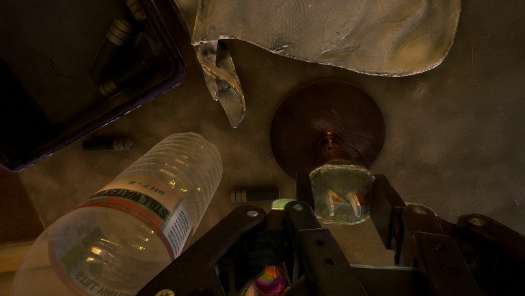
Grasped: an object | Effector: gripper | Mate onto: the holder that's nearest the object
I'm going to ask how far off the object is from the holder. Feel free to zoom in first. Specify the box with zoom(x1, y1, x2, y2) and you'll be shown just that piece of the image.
zoom(260, 120, 390, 250)
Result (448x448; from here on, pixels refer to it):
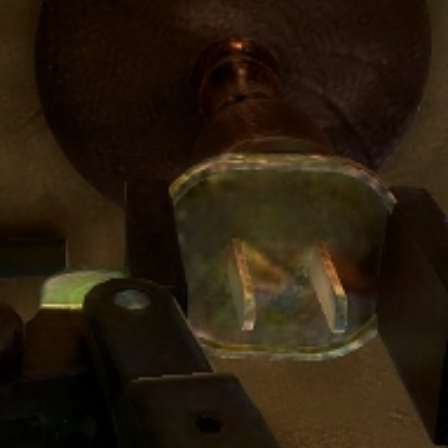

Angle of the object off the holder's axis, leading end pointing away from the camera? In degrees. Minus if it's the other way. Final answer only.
-1

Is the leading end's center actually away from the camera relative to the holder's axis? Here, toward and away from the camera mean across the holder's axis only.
no

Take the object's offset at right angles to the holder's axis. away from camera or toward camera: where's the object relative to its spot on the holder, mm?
toward camera, 1.5 mm

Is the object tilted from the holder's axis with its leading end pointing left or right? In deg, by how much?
left, 1°

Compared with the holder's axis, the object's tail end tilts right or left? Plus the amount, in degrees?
right, 1°
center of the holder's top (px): [278, 222]
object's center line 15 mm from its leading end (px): [290, 304]
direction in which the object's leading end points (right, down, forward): [0.07, -0.34, 0.94]
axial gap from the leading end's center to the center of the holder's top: 12.4 mm
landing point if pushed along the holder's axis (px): [263, 218]
